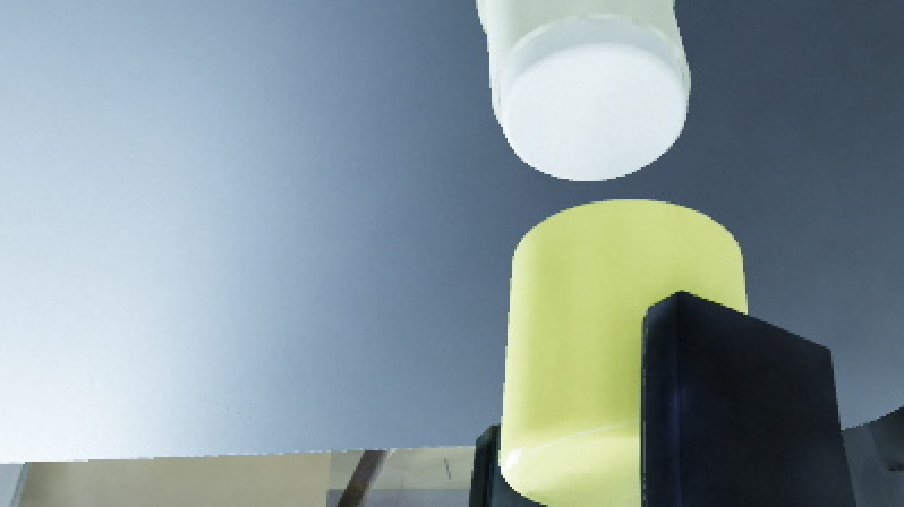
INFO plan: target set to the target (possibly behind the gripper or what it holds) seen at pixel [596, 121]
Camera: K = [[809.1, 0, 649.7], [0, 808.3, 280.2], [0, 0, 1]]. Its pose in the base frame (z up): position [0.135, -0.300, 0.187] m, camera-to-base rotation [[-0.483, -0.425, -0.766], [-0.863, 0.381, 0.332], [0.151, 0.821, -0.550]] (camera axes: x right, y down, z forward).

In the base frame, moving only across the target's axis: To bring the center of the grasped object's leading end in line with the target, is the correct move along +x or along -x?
+x
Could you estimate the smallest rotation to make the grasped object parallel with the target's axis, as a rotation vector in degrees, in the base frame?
[7, -2, 0]
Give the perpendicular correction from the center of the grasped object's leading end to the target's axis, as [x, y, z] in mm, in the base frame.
[11.8, -4.6, 0.0]
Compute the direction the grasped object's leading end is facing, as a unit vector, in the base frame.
[-0.04, -0.12, -0.99]
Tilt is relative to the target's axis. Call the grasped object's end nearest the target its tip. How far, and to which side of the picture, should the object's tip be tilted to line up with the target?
7° to the left
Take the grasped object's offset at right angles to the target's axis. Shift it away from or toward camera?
Toward
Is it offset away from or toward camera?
Away
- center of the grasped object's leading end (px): (628, 269)
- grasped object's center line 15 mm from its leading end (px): (629, 369)
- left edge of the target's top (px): (503, 136)
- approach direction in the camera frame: [-0.15, -0.82, 0.55]
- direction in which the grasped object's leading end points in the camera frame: [-0.03, -0.84, 0.54]
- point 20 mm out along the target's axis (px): (616, 240)
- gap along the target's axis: 0.0157 m
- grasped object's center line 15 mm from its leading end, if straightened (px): (644, 366)
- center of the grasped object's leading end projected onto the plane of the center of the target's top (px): (613, 182)
